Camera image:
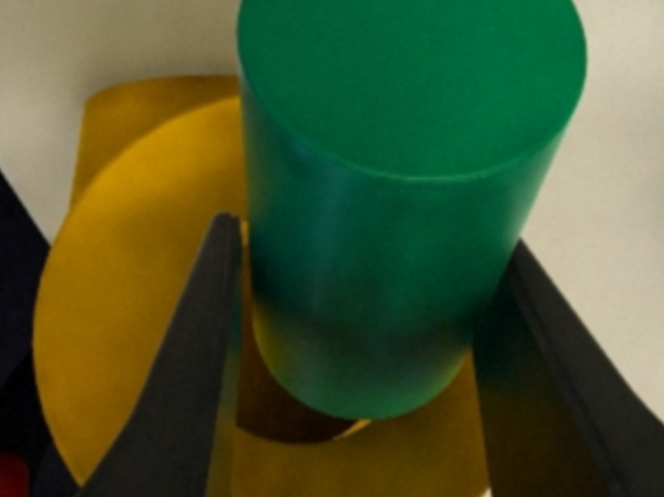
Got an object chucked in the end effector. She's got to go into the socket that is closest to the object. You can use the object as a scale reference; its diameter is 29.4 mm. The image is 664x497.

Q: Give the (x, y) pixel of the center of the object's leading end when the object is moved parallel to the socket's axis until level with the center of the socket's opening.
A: (357, 320)
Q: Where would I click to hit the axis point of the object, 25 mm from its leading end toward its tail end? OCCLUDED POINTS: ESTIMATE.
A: (380, 226)
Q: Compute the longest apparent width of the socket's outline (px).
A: 237 px
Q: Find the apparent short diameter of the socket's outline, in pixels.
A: 234 px
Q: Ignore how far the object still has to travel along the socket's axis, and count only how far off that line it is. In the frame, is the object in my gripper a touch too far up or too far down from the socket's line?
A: up
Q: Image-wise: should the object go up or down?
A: Down
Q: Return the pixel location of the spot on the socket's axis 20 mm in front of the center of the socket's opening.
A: (327, 294)
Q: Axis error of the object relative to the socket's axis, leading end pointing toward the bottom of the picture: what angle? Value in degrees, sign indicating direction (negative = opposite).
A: 13
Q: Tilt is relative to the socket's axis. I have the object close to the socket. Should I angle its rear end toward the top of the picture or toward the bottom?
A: Bottom
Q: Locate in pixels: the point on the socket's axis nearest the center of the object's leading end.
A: (308, 316)
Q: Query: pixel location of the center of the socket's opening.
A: (303, 322)
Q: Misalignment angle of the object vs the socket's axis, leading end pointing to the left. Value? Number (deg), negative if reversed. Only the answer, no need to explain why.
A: -7
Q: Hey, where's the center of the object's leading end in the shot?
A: (364, 314)
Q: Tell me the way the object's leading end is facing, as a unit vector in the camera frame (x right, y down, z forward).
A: [-0.14, 0.50, 0.86]
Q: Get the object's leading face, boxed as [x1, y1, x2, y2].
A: [252, 218, 472, 421]
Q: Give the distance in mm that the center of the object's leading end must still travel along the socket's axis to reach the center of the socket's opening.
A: Unclear when looking along the axis: probably 0 to 12 mm. A look from the side would settle it.
